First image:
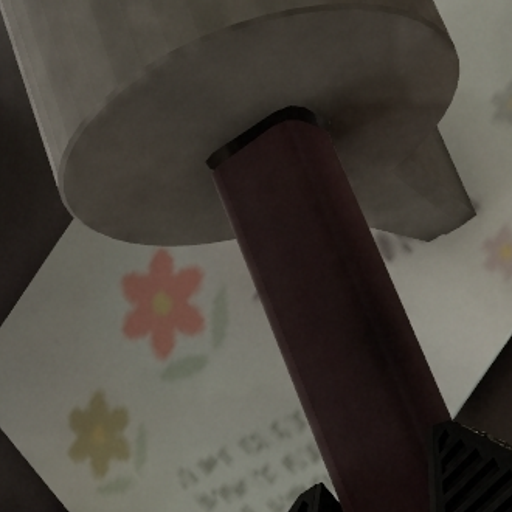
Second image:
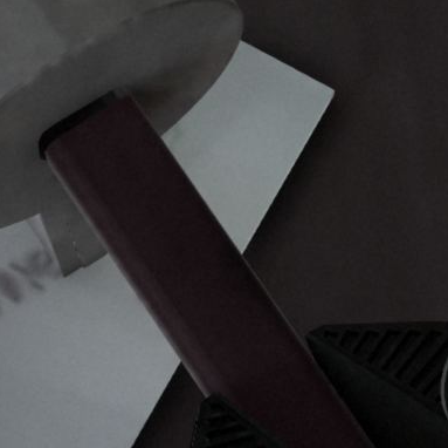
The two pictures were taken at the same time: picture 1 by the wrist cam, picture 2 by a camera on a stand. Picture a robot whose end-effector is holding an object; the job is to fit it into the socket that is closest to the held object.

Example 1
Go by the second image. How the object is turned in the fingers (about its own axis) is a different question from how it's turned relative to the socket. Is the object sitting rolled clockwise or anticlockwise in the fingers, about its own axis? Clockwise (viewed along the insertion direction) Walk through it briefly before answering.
Across its leading end, its midline runs from [46, 158] to [133, 103]
Square in the fingers, that would run from [46, 156] to [133, 106]
So it's rolled about 8° anticlockwise
Answer: anticlockwise

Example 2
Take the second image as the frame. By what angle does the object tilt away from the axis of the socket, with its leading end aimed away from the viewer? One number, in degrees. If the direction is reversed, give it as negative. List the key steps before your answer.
Leading end at [90, 131]
50 mm back along its center line: [229, 334]
If it were straight, that would be at [228, 333]
The difference has a component of 1.5 px away from the viewer
At about 1.15 px/mm, that's 1.5 / 1.15 = 1.3 mm
Its tail end leans asin(1.3 / 50) = 1° that way, so its leading end points toward the viewer
Answer: -1

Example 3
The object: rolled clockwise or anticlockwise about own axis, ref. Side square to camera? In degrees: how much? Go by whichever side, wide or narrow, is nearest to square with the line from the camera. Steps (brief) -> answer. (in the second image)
Across its leading end, its midline runs from [46, 158] to [133, 103]
Square to the camera, that would run from [47, 160] to [133, 101]
So it's rolled about 7° clockwise
Answer: clockwise, 7°

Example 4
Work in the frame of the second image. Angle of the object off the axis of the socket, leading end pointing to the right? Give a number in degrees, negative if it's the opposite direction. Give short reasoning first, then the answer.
Leading end at [90, 131]
50 mm back along its center line: [229, 334]
If it were straight, that would be at [228, 333]
The difference has a component of 0.0 px to the right
At about 5.14 px/mm, that's 0.0 / 5.14 = 0.0 mm
Its tail end leans asin(0.0 / 50) = 0° that way
Answer: 0

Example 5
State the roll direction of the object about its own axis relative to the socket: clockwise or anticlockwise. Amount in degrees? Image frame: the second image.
anticlockwise, 5°
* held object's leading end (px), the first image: [270, 155]
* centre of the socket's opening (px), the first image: [269, 144]
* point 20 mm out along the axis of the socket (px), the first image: [306, 238]
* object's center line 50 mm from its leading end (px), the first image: [372, 401]
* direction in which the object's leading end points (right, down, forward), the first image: [-0.38, -0.89, 0.25]
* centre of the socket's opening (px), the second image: [85, 122]
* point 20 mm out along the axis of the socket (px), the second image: [139, 201]
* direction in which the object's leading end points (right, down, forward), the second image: [-0.56, -0.80, 0.21]
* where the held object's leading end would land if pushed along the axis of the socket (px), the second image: [84, 122]
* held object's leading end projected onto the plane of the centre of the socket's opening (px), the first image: [266, 144]

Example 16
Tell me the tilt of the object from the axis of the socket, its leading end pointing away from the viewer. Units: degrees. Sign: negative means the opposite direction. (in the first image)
-1
